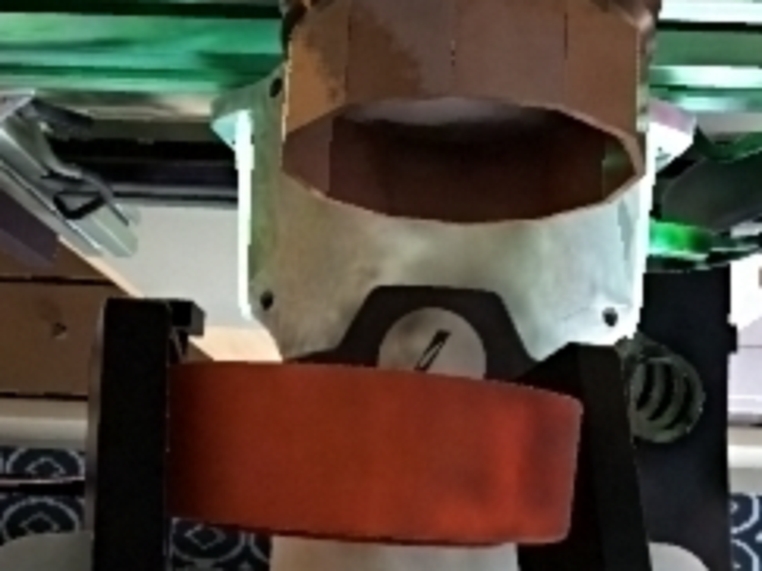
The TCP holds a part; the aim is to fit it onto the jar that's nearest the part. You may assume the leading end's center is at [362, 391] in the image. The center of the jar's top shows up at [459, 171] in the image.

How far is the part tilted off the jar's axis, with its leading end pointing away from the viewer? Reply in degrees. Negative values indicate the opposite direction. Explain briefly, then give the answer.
If it were straight, the part would be seen about 83° from end-on
It's seen about 85° from end-on
Its rear end leans 85 - 83 = 2° away from the viewer, so its leading end points toward the viewer
Final answer: -2

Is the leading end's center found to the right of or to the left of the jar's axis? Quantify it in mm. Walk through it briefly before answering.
Leading end at [362, 391], jar at [459, 171]
Gap along the axis ≈ 31.5 mm
Pushed straight on, it lands at [375, 161]
Its miss has a component of 83.9 px to the left
Scale that way ≈ 7.31 px/mm
Offset = 83.9 / 7.31 = 11.5 mm
Final answer: Left, 11.5 mm

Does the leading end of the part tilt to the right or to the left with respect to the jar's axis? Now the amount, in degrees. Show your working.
Leading end at [362, 391]
10 mm back along its center line: [356, 467]
If it were straight, that would be at [358, 467]
The difference has a component of 1.5 px to the left
At about 7.67 px/mm, that's 1.5 / 7.67 = 0.2 mm
Its rear end leans asin(0.2 / 10) = 1° that way, so its leading end points to the right
Final answer: Right, 1°

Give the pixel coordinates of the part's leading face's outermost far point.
[369, 407]

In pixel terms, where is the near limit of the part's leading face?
[350, 365]

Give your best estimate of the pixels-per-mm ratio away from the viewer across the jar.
2.6

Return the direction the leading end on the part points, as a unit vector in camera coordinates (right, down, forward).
[0.07, -0.99, 0.10]

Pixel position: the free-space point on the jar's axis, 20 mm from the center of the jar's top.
[452, 313]
